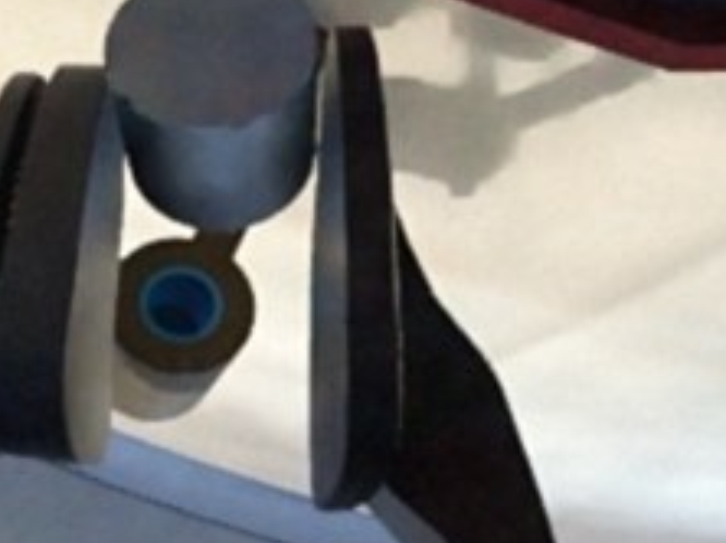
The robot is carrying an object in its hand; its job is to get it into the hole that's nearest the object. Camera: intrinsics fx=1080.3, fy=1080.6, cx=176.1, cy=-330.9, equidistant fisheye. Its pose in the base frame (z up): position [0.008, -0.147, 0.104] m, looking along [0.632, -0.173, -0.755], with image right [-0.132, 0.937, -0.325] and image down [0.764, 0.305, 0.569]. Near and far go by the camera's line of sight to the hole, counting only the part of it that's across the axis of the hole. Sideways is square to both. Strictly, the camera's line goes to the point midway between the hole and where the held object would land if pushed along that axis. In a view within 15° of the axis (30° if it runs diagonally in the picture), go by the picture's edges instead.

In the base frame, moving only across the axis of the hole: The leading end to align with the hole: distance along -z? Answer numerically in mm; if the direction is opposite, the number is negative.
-2.2
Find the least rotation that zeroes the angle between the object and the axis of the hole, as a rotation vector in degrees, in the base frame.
[0, 2, -14]
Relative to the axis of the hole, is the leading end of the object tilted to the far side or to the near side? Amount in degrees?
1° to the near side
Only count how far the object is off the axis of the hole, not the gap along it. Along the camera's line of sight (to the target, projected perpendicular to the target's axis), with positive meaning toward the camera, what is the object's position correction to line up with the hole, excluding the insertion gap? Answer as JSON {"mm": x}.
{"mm": 2.3}
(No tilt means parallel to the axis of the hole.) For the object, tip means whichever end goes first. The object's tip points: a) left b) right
b
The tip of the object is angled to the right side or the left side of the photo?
It is angled to the right side.
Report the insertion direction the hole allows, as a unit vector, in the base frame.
[1.00, 0.00, 0.00]
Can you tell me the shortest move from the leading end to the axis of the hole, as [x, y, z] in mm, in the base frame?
[0.0, -1.1, 2.2]
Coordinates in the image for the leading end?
(229, 224)
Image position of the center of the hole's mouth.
(181, 304)
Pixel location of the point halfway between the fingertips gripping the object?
(222, 59)
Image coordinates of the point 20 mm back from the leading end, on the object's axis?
(220, 138)
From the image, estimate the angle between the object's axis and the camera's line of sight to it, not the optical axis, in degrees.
27
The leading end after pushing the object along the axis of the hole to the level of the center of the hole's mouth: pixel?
(193, 293)
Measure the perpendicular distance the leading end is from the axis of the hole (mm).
2.5
